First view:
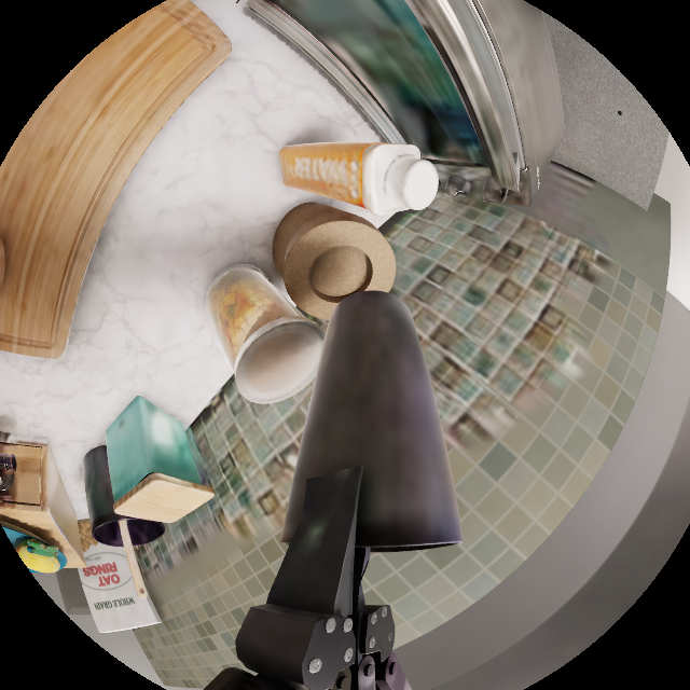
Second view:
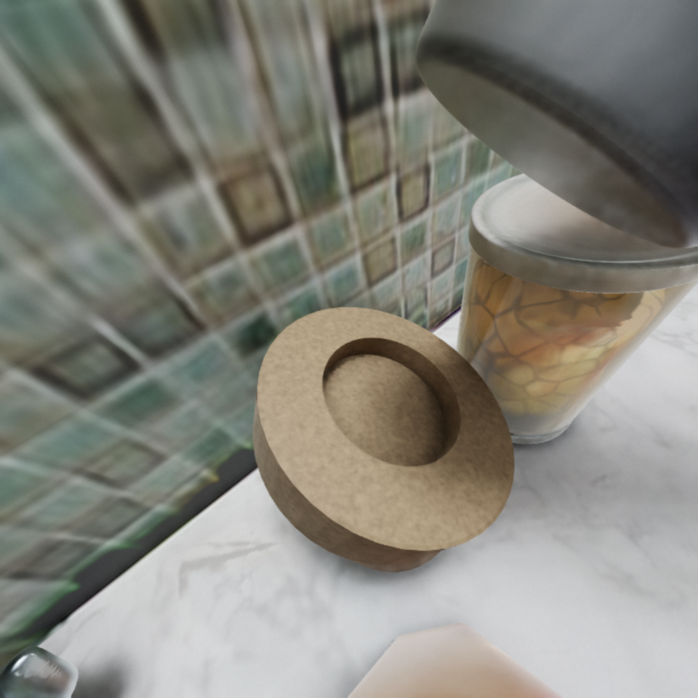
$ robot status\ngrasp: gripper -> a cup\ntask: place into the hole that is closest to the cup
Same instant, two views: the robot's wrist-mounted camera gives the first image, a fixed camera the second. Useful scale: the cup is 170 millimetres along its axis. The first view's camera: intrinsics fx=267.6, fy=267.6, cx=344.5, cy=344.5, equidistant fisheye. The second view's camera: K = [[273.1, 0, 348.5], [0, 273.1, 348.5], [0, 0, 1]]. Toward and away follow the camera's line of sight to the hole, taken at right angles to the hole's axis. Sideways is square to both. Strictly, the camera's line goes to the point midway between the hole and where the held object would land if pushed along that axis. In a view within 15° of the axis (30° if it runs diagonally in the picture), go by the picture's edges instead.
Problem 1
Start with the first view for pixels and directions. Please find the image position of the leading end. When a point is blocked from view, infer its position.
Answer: (370, 324)
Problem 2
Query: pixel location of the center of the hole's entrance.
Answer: (341, 275)
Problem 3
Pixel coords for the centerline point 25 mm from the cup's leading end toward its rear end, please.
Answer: (370, 344)
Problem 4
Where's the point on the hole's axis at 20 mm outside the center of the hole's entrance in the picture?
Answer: (343, 284)
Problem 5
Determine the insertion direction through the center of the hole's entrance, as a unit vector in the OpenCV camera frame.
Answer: [-0.14, -0.68, 0.72]
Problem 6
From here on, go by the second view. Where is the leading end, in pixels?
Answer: (535, 160)
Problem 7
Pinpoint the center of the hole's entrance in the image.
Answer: (394, 390)
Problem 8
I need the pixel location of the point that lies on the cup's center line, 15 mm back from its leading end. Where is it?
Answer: (602, 78)
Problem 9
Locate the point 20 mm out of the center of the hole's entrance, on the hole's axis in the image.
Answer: (411, 365)
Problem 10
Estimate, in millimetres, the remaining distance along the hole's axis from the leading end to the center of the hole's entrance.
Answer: 102 mm
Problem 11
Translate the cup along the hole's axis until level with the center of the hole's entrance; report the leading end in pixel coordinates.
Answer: (375, 401)
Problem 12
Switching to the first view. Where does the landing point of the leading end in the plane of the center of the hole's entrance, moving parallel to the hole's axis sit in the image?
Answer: (351, 269)
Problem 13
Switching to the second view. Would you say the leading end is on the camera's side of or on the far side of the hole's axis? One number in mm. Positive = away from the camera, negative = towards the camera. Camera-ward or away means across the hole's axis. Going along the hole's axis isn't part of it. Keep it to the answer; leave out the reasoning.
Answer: -13
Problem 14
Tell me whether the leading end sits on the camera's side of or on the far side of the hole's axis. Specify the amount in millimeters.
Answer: 13 mm to the camera's side
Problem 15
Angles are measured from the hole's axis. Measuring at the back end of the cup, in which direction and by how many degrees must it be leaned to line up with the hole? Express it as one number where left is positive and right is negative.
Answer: +8°
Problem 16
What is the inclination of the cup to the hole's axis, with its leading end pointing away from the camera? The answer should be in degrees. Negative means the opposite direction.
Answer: -8
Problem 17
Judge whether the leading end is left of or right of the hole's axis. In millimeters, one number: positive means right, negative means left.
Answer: -4
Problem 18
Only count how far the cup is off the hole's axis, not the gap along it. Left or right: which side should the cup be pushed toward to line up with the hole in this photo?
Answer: right
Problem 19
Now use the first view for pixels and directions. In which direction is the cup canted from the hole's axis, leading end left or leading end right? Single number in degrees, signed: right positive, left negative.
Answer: 11
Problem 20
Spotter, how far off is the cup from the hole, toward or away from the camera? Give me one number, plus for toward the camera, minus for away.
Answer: +4 mm
